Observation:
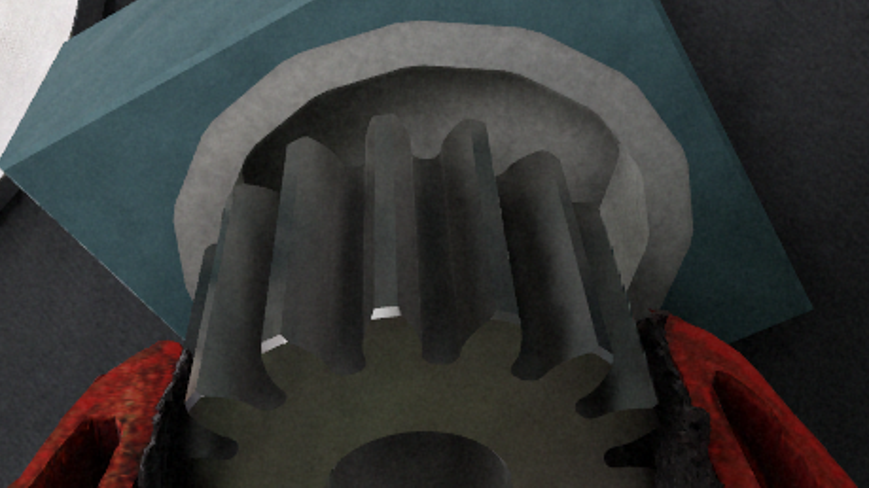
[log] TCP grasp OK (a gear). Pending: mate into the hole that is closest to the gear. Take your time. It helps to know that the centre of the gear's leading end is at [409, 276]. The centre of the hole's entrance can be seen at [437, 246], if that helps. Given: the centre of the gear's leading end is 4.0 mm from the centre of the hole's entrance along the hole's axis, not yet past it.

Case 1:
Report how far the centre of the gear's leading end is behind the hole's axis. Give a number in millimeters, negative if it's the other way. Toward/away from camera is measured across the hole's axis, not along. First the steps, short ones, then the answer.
Leading end at [409, 276], hole at [437, 246]
Gap along the axis ≈ 4.0 mm
Pushed straight in, it lands at [408, 250]
Its miss has a component of 2.2 px away from the viewer
Scale that way ≈ 6.84 px/mm
Offset = 2.2 / 6.84 = 0.3 mm
Final answer: 0.3

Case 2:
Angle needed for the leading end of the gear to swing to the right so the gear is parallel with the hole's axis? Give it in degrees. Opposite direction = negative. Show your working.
Leading end at [409, 276]
20 mm back along its center line: [416, 438]
If it were straight, that would be at [416, 438]
The difference has a component of 0.1 px to the right
At about 11.39 px/mm, that's 0.1 / 11.39 = 0.0 mm
Its rear end leans asin(0.0 / 20) = 0° that way
Final answer: 0
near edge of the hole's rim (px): [428, 64]
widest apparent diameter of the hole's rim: 424 px
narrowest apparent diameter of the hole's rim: 320 px
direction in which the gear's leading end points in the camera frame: [-0.06, -0.54, 0.84]
